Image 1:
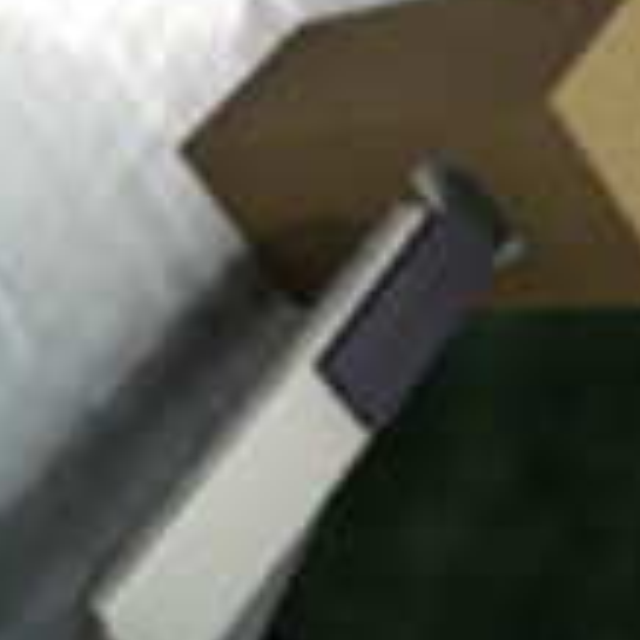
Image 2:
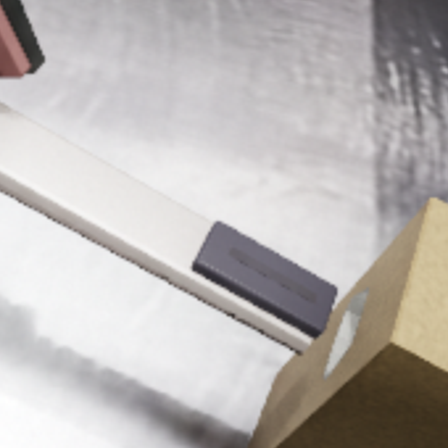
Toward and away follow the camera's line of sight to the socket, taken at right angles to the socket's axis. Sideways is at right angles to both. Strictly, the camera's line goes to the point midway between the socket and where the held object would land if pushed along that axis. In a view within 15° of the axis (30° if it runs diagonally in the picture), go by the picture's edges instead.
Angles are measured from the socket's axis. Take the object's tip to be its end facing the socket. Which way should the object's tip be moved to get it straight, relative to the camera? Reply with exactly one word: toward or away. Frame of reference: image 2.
toward
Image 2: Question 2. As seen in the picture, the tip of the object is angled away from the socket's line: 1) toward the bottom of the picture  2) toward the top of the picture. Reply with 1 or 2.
1
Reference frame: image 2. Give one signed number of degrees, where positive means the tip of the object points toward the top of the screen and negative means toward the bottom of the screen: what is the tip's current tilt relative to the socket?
-2
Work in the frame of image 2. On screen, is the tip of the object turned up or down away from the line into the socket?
down
